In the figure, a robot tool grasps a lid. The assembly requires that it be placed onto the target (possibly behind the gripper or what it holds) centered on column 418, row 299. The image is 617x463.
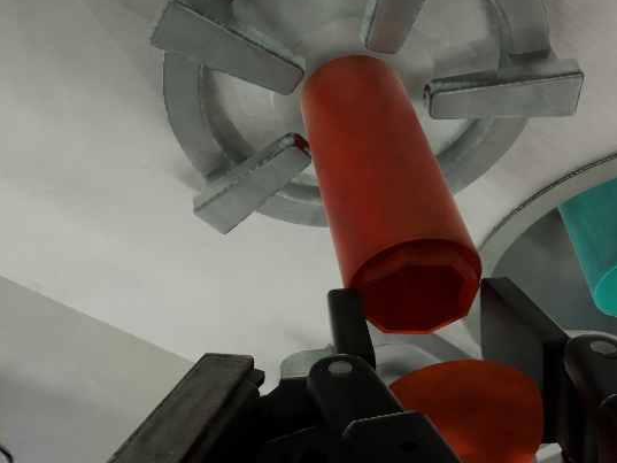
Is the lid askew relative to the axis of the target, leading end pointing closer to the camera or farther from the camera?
farther
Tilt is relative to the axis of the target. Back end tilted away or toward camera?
toward
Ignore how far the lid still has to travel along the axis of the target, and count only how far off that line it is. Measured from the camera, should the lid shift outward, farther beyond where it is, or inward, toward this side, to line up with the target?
Outward
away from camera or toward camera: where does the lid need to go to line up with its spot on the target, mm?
away from camera, 2.9 mm
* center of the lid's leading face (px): x=452, y=415
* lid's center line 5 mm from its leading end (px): x=458, y=437
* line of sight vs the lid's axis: 56 degrees
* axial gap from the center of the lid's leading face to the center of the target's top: 32.1 mm
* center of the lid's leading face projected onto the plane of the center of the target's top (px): x=420, y=291
